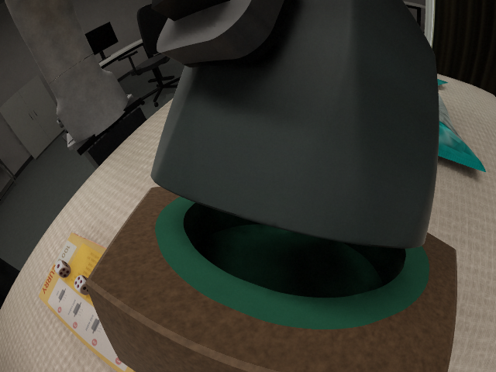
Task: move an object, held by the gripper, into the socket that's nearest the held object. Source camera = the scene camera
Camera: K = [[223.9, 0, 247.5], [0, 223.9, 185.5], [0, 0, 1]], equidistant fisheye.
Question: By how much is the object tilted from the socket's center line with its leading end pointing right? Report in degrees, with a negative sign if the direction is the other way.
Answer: -4
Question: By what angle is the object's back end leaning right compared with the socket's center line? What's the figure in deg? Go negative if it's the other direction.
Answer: 4
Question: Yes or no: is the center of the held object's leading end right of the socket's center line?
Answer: no
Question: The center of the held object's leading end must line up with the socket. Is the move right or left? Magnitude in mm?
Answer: right, 4.0 mm
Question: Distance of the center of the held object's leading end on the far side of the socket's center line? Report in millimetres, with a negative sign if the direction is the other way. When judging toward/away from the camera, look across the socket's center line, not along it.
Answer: -14.8
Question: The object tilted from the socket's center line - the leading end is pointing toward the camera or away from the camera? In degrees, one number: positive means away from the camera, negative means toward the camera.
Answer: -13
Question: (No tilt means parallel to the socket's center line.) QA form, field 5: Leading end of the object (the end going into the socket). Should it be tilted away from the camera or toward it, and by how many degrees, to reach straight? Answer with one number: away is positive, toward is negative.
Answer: 13°
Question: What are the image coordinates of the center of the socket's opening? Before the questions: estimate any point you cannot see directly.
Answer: (298, 220)
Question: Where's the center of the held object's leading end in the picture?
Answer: (289, 202)
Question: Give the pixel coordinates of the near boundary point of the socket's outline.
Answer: (287, 293)
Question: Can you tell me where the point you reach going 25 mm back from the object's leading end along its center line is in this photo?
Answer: (307, 116)
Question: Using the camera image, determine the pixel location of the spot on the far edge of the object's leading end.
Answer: (291, 195)
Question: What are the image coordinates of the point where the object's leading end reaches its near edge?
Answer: (279, 229)
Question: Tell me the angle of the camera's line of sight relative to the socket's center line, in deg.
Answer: 68°
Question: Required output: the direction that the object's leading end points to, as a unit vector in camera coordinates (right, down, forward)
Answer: [-0.22, 0.97, 0.06]
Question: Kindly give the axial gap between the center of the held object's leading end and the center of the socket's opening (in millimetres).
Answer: 11.0 mm
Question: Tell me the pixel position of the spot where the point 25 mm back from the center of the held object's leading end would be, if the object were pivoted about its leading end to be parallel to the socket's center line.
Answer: (301, 111)
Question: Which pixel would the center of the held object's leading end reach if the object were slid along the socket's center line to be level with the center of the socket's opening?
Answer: (283, 237)
